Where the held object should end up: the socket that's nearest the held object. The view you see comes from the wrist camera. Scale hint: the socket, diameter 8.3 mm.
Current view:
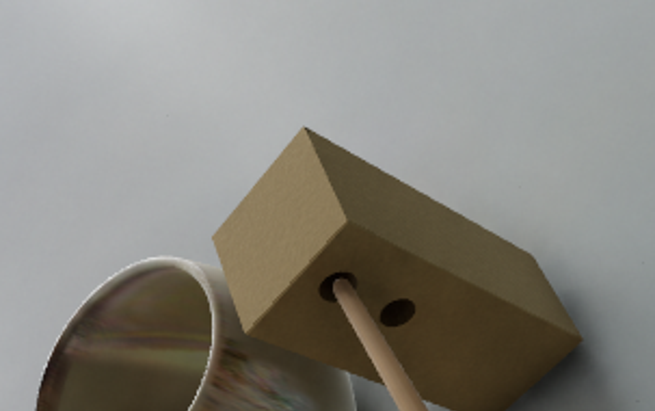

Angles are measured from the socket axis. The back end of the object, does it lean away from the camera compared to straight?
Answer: No
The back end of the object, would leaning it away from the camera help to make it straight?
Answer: Yes
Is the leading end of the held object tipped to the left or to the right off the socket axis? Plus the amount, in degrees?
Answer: Left, 4.6°
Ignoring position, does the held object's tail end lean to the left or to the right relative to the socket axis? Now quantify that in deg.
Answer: Right, 4.6°
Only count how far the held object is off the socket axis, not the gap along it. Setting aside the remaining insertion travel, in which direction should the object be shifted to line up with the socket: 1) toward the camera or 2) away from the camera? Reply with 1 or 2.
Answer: 2
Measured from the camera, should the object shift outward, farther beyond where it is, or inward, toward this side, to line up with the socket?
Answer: Outward
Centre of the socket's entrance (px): (338, 287)
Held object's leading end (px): (339, 282)
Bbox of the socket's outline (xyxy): [318, 271, 357, 302]
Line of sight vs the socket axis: 46.8°
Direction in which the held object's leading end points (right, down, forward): [-0.37, -0.65, 0.67]
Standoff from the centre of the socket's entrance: 2.1 mm
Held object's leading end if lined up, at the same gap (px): (341, 294)
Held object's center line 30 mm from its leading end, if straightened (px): (386, 391)
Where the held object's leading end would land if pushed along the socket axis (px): (335, 275)
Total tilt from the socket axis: 7.7°
